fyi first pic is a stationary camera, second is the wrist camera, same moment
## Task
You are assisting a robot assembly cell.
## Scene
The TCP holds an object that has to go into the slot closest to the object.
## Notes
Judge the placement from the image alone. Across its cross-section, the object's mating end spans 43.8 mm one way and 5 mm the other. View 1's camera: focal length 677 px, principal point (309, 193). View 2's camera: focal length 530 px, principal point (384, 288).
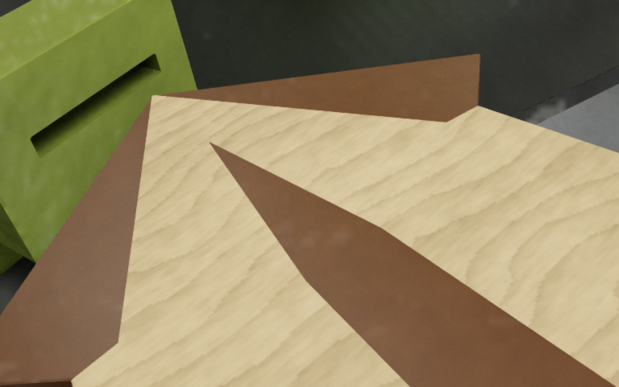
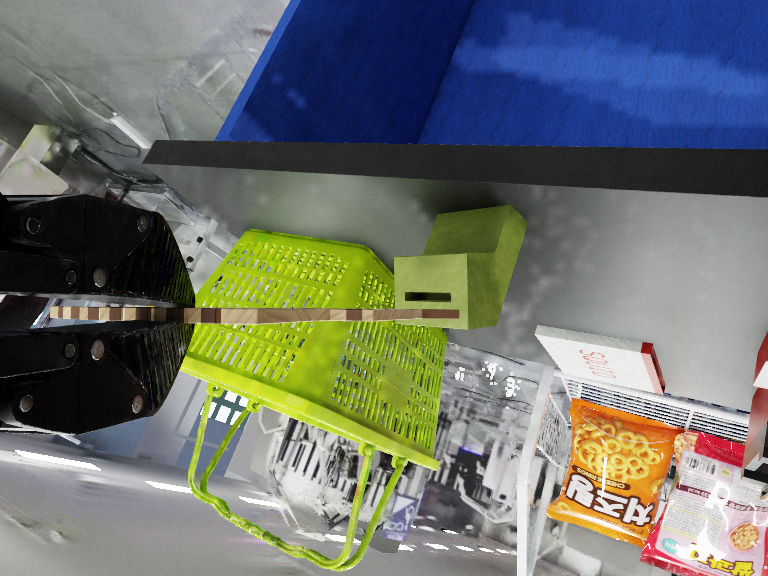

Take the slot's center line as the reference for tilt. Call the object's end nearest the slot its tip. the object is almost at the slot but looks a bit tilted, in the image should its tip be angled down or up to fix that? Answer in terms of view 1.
its tip should be angled down.

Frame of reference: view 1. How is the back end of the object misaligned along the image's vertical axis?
Tilted down

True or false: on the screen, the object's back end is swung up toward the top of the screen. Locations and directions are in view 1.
False

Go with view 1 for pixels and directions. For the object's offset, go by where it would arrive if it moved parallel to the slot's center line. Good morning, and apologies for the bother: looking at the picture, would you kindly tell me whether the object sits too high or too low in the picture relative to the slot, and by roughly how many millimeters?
Too high, by 4.2 mm

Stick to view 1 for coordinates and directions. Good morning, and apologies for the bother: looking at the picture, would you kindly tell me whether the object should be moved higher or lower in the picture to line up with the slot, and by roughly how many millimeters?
Lower, by 4.2 mm

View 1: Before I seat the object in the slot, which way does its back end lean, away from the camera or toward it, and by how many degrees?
Toward the camera, by 8 degrees.

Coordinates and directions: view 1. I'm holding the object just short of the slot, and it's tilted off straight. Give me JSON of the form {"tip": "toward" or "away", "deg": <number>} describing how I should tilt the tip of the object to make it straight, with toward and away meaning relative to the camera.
{"tip": "toward", "deg": 8}

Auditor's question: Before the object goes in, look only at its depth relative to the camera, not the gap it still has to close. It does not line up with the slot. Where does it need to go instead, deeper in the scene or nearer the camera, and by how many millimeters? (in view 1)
Deeper in the scene, 8.4 mm
